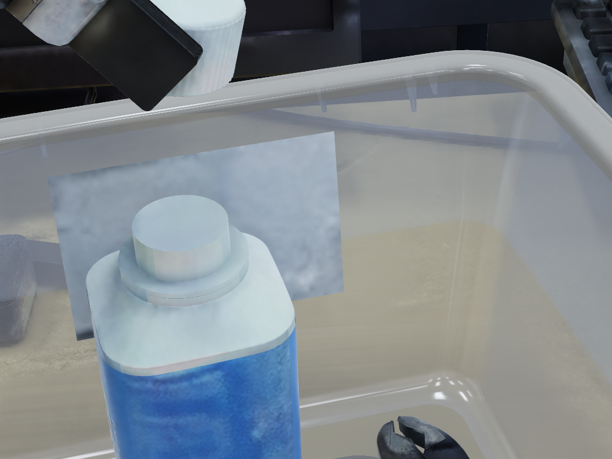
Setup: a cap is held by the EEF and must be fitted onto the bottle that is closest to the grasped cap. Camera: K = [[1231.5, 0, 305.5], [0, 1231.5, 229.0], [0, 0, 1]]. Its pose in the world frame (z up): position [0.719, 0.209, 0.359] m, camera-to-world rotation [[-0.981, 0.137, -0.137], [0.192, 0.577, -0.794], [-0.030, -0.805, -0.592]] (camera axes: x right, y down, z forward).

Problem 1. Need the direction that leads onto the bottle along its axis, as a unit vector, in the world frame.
[0.00, 0.00, -1.00]
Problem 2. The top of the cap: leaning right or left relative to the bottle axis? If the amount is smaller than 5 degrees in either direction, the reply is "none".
Right
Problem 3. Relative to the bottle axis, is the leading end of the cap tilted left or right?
Left
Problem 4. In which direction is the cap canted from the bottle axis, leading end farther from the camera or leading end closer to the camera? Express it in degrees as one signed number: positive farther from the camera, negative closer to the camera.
0
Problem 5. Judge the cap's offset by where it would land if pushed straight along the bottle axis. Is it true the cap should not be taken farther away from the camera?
Yes
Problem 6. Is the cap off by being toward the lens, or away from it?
Away from the lens, 6.0 mm.
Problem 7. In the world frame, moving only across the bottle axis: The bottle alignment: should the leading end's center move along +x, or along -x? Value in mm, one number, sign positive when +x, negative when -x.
-0.3
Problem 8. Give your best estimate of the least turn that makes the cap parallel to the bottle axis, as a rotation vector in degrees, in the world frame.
[1, 15, 0]
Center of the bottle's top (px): (180, 222)
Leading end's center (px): (159, 59)
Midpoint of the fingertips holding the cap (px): (203, 47)
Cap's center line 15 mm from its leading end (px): (168, 9)
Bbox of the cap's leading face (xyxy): [83, 24, 233, 97]
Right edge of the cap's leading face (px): (233, 68)
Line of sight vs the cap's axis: 63 degrees
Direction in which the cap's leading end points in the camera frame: [-0.22, 0.81, 0.55]
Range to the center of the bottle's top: 36.0 cm
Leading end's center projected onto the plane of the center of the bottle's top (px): (176, 210)
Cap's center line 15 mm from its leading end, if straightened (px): (153, 8)
